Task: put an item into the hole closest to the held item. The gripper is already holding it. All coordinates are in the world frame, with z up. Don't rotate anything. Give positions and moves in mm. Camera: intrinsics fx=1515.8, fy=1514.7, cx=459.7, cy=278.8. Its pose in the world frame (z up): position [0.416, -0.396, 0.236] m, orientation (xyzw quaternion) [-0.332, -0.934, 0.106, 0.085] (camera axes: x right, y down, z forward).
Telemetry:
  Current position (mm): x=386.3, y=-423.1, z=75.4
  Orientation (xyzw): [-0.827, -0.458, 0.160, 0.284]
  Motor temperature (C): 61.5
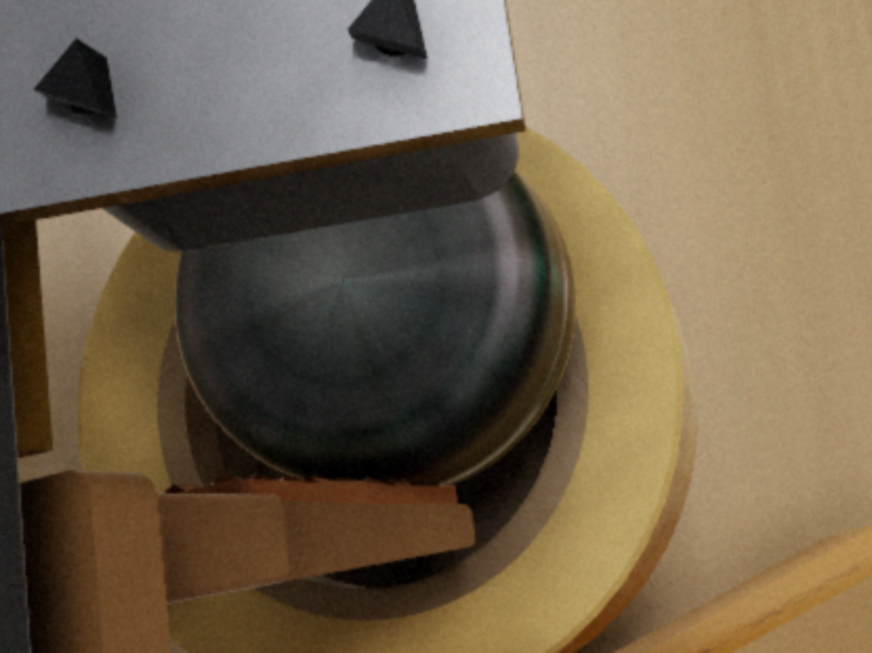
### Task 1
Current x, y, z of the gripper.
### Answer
x=386.3, y=-423.1, z=75.4

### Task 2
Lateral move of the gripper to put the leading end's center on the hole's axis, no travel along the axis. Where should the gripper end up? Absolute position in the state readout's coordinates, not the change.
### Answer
x=394.9, y=-419.5, z=73.6
